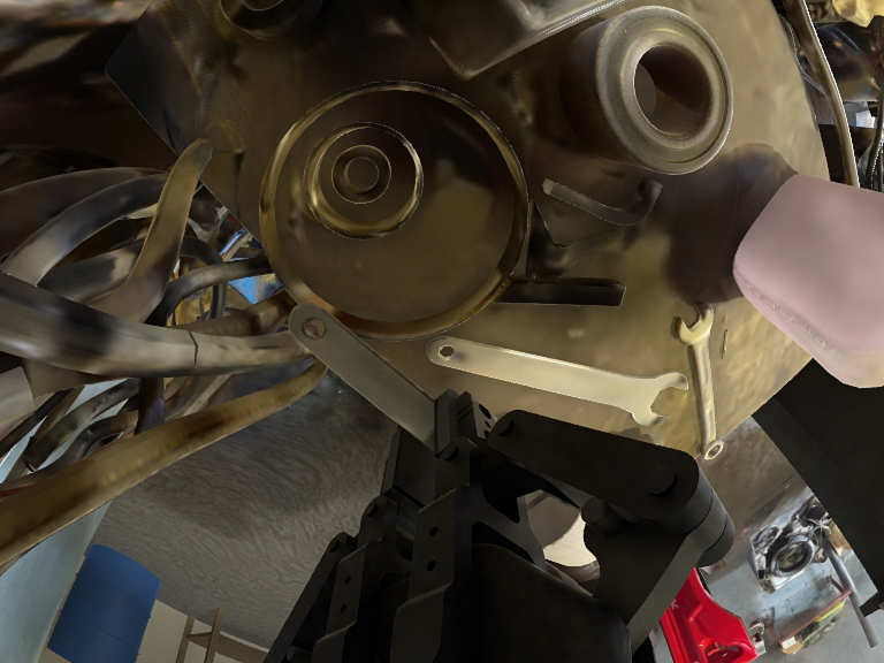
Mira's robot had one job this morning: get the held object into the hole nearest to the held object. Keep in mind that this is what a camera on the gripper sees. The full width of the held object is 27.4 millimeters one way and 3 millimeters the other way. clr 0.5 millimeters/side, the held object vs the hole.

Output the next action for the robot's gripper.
Swing the held object's tail end 5° down in the image, pivoting on its leading end. Roll it 9° clockwise, as seen from its tail end. Move the held object 2 mm up in the image and 4 mm farther from the camera. Then guide it straight in.
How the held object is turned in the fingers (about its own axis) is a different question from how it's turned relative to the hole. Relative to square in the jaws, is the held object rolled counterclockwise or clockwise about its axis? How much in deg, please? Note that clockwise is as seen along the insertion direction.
Counterclockwise, 7°
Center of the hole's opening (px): [540, 498]
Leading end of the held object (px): [534, 500]
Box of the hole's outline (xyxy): [517, 479, 563, 516]
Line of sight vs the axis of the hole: 43°
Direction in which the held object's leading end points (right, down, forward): [0.69, 0.64, 0.34]
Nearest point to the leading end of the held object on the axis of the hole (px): [531, 494]
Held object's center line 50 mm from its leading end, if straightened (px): [458, 458]
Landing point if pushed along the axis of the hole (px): [543, 504]
